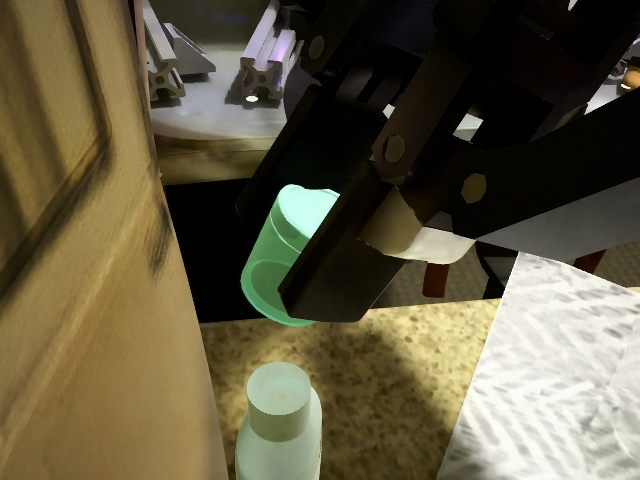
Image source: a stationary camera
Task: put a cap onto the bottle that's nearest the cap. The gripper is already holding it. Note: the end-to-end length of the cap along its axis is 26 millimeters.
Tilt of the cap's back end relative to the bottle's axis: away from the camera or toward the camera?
away

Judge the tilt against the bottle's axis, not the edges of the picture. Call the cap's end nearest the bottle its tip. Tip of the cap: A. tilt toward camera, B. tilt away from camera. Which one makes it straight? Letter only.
B

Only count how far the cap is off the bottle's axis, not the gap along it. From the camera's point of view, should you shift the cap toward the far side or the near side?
The near side

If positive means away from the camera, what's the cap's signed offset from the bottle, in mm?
+4.3 mm

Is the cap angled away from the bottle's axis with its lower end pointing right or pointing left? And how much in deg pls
21° left

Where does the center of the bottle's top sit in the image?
x=279, y=387

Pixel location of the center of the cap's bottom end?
x=283, y=292

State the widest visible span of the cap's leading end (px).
92

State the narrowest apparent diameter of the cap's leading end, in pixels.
59

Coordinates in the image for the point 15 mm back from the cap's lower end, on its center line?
x=307, y=247

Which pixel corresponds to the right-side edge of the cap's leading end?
x=326, y=303

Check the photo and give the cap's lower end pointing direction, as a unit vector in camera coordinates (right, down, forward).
[-0.39, 0.73, 0.56]

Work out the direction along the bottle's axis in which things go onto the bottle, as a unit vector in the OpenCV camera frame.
[-0.04, 0.75, 0.66]

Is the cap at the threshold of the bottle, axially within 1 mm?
no

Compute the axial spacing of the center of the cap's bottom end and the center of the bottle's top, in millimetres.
32.7

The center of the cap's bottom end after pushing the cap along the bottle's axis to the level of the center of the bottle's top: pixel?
x=282, y=374
